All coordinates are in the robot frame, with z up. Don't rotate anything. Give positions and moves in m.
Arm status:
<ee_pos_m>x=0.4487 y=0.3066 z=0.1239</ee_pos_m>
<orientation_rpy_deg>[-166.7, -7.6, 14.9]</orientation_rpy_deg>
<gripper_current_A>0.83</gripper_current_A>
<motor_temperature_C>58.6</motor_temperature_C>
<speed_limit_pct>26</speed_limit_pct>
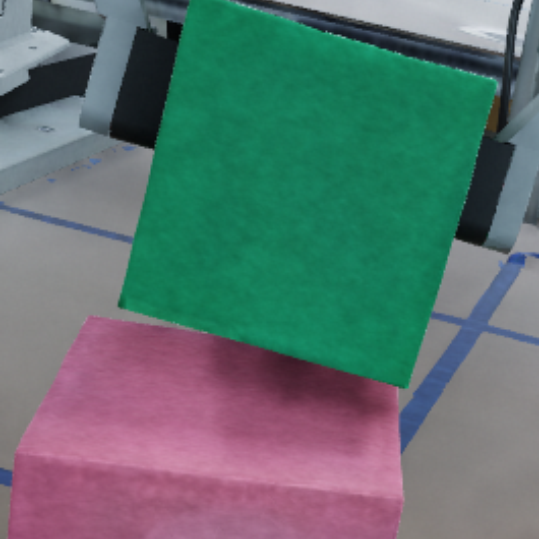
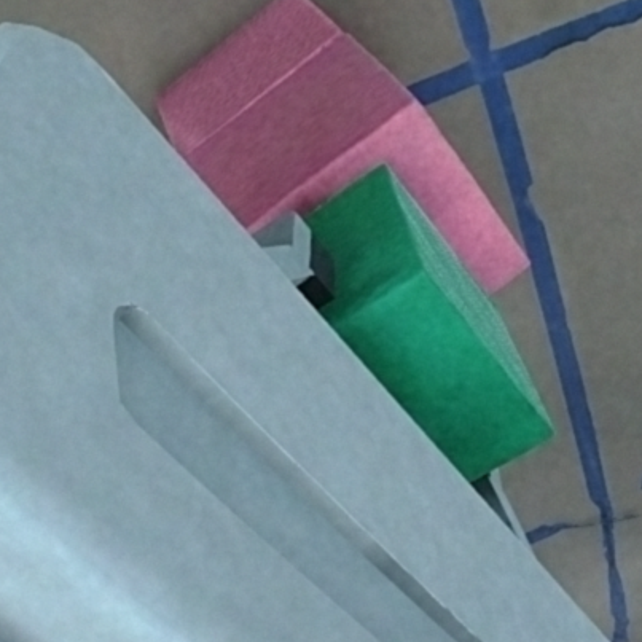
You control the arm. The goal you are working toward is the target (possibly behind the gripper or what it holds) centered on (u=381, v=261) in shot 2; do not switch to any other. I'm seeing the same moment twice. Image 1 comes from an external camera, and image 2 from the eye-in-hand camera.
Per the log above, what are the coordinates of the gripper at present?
x=0.4487 y=0.3066 z=0.1239

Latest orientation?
[-166.7, -7.6, 14.9]

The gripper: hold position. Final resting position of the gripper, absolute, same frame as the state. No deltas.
x=0.4487 y=0.3066 z=0.1239
